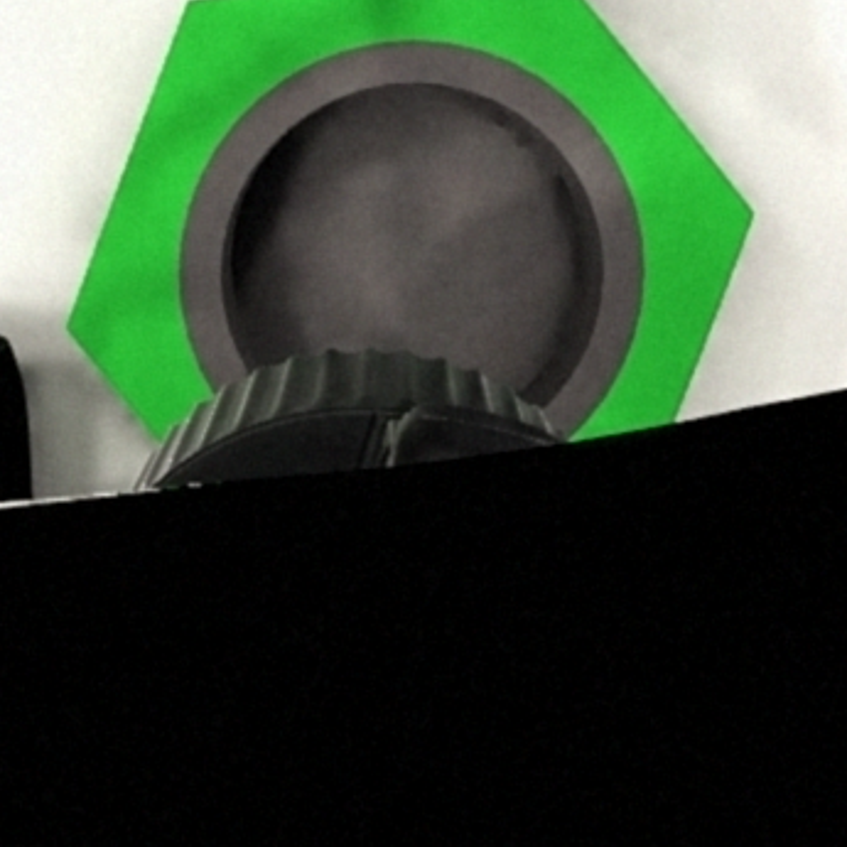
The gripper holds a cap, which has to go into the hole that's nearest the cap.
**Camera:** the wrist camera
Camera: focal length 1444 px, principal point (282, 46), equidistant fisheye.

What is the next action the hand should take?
Tilt the cap's rear end 9.3 deg up in the image, pivoting on its leading end. Move the cap 9.5 mm right and 33.6 mm up in the image. Then push it straight in.
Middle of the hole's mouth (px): (413, 275)
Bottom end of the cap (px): (364, 578)
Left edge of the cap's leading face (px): (115, 571)
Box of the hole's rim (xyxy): [221, 83, 602, 461]
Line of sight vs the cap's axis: 28.1 deg
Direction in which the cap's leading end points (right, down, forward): [0.06, -0.12, 0.99]
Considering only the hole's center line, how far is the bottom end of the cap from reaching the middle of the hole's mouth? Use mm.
Unclear from nearly end-on: roughly 48 to 75 mm. A side view would settle it.
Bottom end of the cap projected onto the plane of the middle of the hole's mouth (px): (360, 454)
